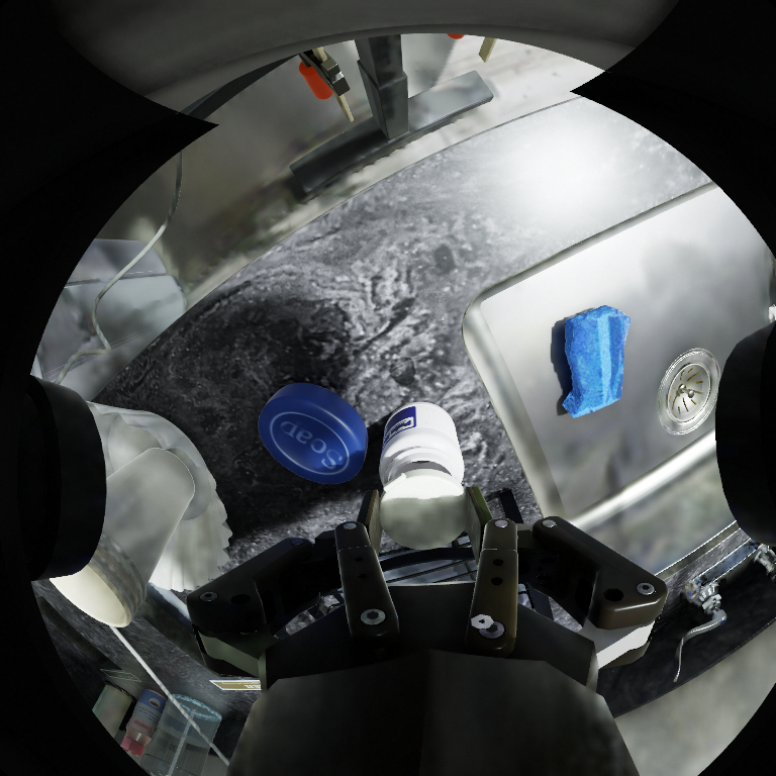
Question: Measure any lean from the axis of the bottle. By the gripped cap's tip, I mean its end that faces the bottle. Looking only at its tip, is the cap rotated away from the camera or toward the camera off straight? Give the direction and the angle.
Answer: Away from the camera, 4°
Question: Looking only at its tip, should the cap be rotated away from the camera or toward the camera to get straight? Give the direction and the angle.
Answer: Toward the camera, 4°
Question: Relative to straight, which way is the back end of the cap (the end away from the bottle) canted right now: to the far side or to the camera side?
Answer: Camera side
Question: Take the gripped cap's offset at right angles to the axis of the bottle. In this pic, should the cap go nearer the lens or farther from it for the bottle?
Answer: Farther
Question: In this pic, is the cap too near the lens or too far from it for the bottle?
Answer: Too near
